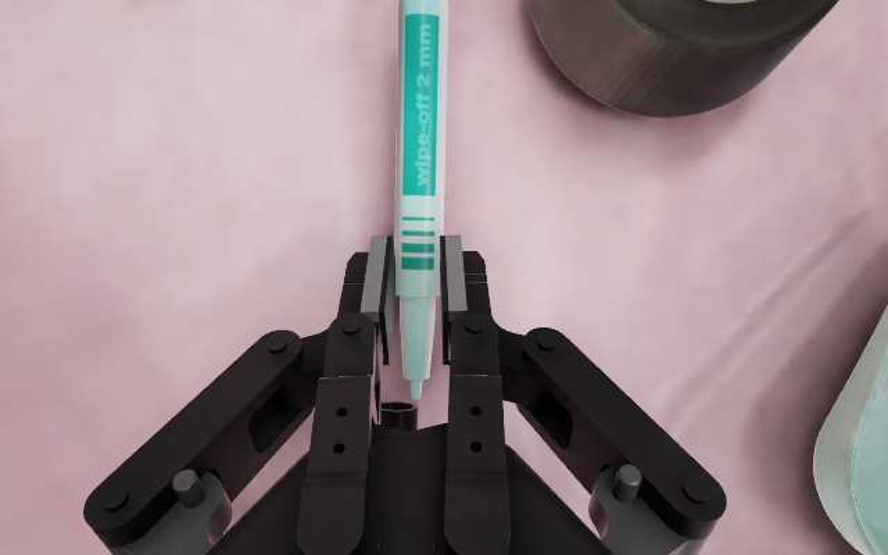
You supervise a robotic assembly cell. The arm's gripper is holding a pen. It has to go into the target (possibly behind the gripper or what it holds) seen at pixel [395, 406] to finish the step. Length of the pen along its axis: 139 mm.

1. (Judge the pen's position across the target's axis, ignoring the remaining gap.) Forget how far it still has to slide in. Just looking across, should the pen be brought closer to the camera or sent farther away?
farther away

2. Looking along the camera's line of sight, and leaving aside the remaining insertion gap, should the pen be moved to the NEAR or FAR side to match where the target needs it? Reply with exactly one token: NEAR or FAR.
FAR

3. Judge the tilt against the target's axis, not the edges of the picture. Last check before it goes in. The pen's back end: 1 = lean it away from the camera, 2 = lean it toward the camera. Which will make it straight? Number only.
1

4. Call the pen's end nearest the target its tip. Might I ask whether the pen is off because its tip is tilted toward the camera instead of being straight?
No

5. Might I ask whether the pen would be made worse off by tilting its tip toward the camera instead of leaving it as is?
No

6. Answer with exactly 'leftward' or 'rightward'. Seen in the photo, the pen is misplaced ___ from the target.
rightward

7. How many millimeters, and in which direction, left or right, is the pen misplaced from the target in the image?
7 mm, right
